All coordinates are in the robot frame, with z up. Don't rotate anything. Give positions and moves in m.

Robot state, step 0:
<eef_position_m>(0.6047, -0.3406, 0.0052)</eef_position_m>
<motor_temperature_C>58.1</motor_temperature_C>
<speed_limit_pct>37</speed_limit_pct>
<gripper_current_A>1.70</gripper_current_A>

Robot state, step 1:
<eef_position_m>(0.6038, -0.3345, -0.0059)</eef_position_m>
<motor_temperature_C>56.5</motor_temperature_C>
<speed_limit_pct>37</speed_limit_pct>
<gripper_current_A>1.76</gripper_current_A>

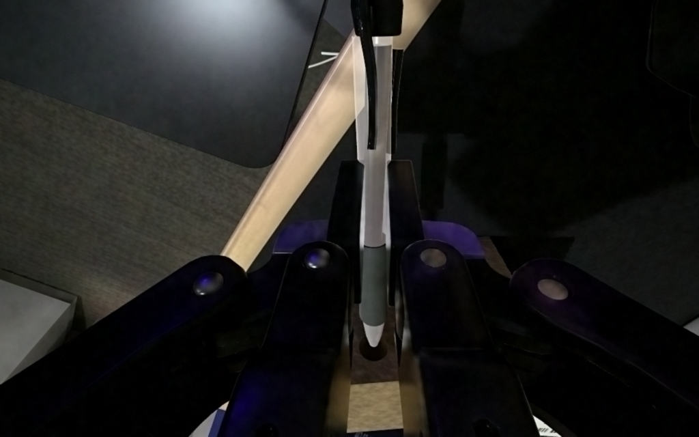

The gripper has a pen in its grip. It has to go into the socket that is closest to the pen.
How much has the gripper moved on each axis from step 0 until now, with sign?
(-0.0009, 0.0061, -0.0111)
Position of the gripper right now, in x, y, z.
(0.6038, -0.3345, -0.0059)
